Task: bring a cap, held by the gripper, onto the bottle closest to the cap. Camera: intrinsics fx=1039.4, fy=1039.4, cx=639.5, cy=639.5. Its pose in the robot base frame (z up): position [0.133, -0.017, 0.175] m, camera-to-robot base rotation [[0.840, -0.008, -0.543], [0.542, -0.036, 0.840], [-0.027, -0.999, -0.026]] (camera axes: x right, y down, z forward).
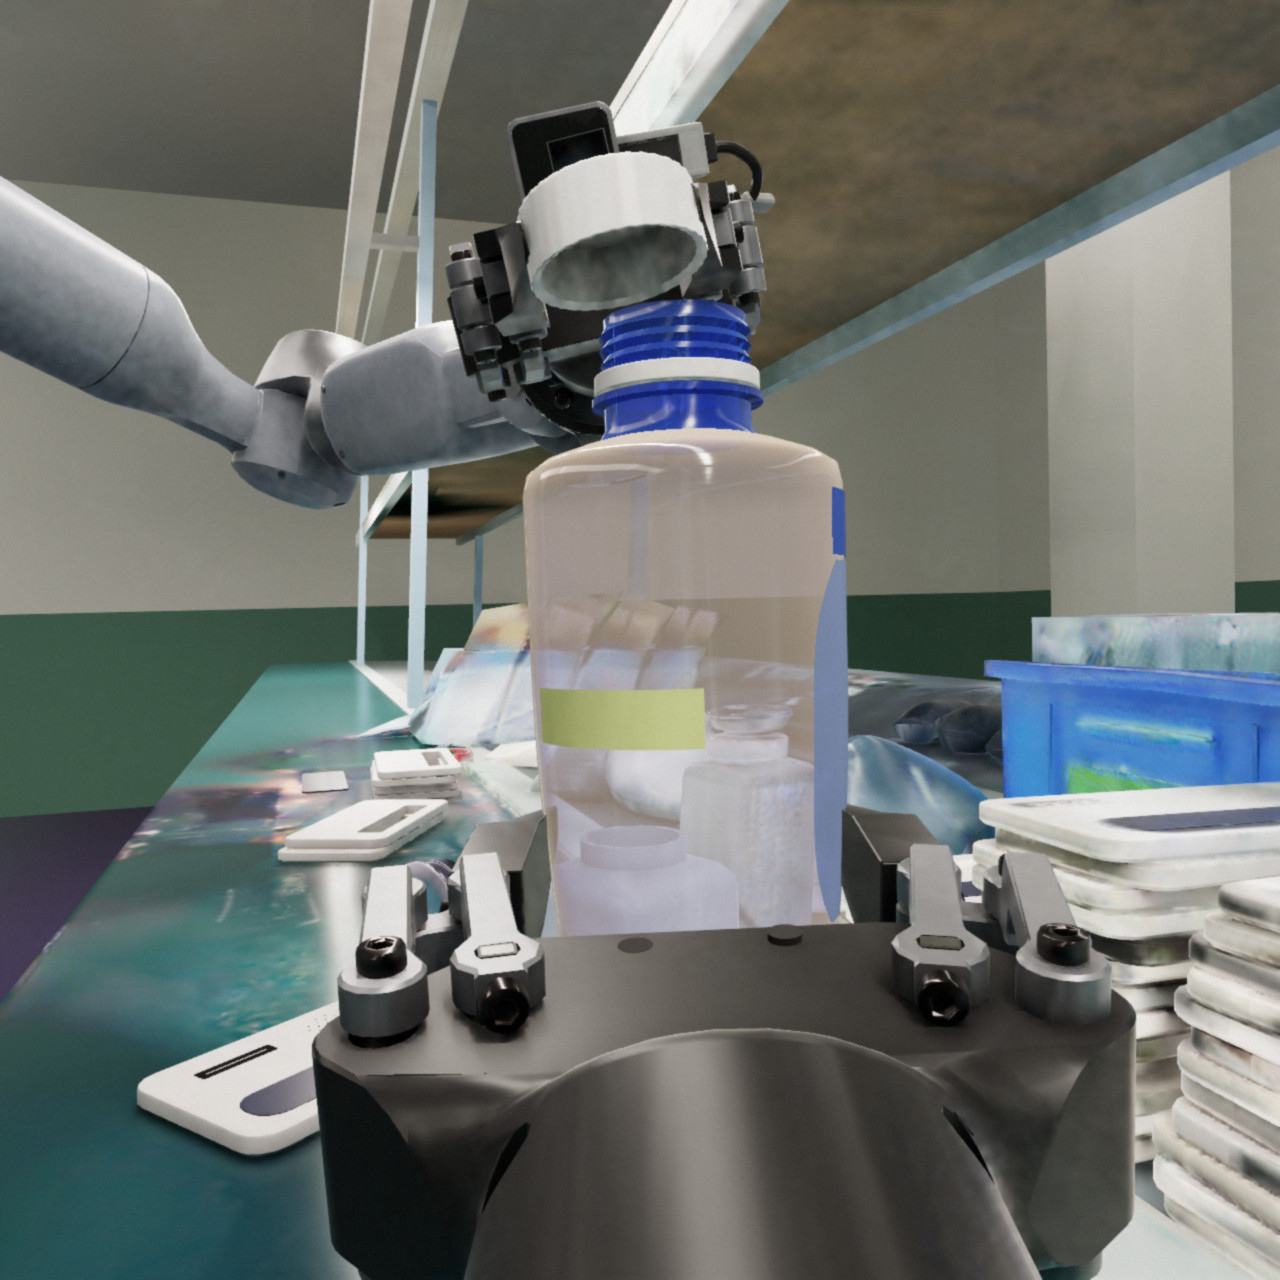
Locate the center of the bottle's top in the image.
(674, 320)
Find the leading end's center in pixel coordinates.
(620, 271)
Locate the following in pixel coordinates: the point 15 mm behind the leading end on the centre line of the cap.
(604, 201)
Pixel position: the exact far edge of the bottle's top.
(673, 339)
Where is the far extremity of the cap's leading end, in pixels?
(624, 306)
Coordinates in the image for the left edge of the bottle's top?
(602, 322)
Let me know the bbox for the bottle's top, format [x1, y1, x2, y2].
[603, 298, 745, 339]
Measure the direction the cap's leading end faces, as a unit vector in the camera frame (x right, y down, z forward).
[0.21, 0.97, -0.08]
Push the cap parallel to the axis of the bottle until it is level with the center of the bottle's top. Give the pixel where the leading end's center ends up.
(621, 312)
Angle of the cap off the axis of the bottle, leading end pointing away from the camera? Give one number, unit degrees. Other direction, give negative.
-5.8
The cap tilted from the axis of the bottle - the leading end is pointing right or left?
right
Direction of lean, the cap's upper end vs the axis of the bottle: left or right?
left
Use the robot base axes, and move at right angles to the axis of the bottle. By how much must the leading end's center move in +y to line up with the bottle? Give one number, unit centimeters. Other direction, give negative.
1.15
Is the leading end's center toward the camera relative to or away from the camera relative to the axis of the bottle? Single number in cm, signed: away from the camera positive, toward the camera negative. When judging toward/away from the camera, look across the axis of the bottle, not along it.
-0.66
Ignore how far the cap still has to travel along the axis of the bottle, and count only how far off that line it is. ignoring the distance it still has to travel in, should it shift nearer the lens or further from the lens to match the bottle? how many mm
further from the lens, 6.6 mm
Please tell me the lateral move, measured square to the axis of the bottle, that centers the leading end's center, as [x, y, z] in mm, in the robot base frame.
[5.8, 11.5, 0.0]
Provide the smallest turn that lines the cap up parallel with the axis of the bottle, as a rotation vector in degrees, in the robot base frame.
[-1, 12, 0]
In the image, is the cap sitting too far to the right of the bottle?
No
